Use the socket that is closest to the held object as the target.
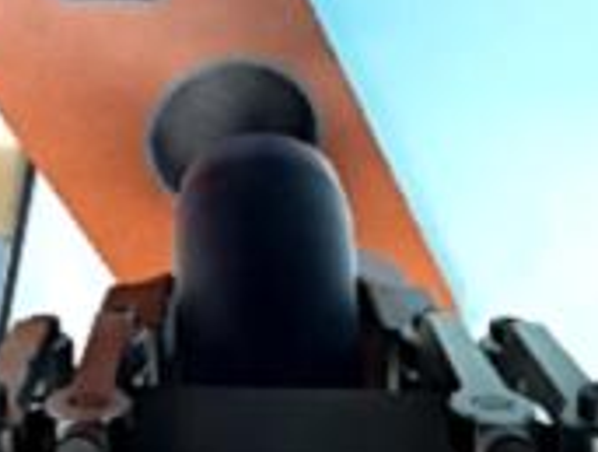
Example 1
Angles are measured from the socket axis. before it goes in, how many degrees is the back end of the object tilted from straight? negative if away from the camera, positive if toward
-9°
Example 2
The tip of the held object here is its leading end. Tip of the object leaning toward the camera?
Yes
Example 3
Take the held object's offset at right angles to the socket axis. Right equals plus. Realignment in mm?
-2.7 mm
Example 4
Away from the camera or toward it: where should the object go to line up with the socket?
Toward it
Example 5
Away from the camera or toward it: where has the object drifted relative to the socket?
Away from it
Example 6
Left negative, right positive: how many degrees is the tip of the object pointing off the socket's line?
9°
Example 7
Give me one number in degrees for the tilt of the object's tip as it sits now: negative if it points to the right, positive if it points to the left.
-9°
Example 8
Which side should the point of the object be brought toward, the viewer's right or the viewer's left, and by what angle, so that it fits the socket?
The viewer's left, 9°
